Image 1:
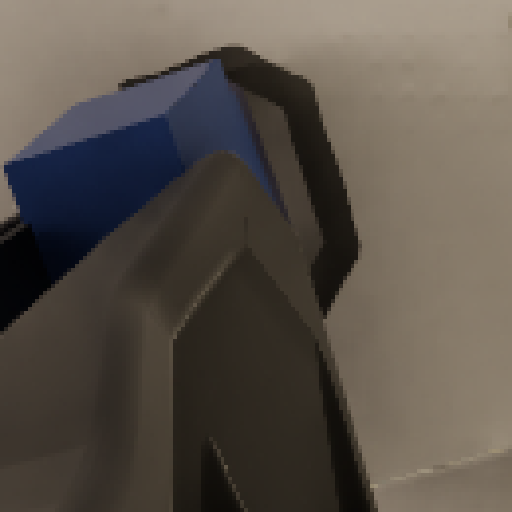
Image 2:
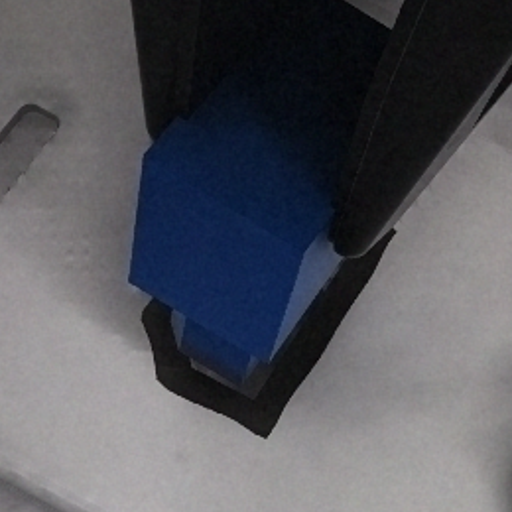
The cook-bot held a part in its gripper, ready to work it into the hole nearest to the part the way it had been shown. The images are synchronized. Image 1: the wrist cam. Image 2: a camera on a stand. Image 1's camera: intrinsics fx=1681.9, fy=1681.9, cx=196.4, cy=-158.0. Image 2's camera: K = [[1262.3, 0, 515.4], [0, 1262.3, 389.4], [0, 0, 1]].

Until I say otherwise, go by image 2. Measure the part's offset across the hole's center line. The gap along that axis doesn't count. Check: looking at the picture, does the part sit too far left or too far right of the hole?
Too far left
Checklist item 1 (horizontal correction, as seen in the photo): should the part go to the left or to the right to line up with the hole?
Right
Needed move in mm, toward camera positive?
-2.1 mm
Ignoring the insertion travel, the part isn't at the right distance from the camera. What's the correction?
Move it farther from the camera.
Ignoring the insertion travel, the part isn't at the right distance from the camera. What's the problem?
It's too close to the camera.
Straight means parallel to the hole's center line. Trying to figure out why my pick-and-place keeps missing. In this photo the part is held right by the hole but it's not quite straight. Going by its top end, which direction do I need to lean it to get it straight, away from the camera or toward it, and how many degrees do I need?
Toward the camera, 3°
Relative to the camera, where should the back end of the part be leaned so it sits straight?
Toward the camera
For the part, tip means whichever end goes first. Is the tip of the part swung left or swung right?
It's swung left.
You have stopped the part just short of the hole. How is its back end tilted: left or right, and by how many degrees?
Right, 14°
